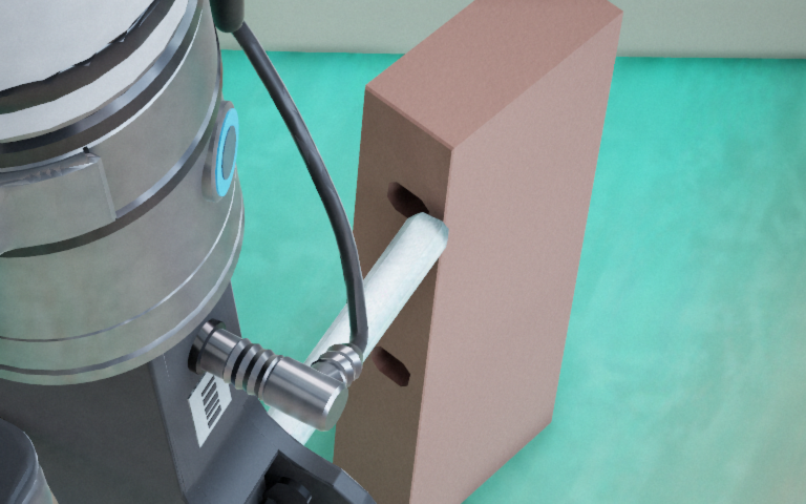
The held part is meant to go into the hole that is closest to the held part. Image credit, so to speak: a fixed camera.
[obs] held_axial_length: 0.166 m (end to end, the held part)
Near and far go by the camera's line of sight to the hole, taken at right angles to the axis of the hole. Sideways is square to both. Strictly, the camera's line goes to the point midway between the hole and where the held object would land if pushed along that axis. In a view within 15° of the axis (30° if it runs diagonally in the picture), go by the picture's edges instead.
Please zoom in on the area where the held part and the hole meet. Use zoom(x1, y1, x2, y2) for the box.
zoom(280, 120, 570, 410)
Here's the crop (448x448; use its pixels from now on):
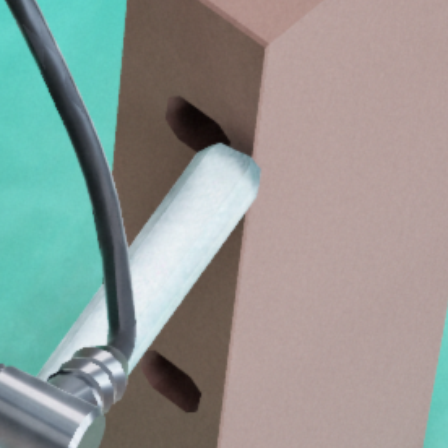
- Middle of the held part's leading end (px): [235, 165]
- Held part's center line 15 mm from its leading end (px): [181, 238]
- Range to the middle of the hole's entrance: 67.8 cm
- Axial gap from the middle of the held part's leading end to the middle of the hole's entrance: 1 mm
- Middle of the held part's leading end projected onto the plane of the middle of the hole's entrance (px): [241, 159]
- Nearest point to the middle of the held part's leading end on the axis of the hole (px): [190, 136]

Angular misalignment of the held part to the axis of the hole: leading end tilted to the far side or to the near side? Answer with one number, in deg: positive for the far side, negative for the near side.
+4

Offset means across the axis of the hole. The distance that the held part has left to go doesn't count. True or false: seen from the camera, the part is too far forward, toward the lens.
True

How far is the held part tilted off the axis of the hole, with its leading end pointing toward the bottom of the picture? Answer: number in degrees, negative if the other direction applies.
-12

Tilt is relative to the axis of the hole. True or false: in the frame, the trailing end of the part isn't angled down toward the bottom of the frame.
False
